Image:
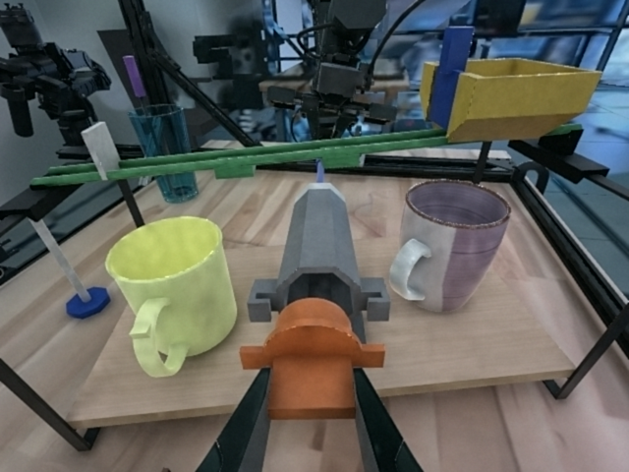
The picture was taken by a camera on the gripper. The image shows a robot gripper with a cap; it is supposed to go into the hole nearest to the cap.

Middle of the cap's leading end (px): (312, 323)
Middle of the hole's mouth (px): (318, 302)
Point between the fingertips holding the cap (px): (312, 375)
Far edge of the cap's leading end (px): (312, 347)
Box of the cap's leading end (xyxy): [277, 297, 348, 347]
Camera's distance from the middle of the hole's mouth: 18.3 cm
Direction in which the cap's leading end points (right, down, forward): [0.01, -0.52, 0.86]
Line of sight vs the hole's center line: 39 deg
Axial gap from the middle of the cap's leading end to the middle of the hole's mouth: 21 mm
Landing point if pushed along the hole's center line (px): (313, 298)
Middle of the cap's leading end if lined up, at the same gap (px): (318, 327)
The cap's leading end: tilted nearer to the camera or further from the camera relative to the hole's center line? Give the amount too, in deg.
4 deg nearer
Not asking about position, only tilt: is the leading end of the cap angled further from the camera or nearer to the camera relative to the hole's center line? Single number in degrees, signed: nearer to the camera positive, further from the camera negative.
4
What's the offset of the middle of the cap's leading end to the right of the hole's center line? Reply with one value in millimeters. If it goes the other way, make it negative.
-3
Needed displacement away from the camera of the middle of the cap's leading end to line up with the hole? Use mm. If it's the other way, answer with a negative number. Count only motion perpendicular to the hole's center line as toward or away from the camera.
3
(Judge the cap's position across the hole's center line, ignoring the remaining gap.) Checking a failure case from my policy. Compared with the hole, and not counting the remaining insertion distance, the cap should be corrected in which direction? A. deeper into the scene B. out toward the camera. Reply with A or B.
A
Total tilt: 4 deg
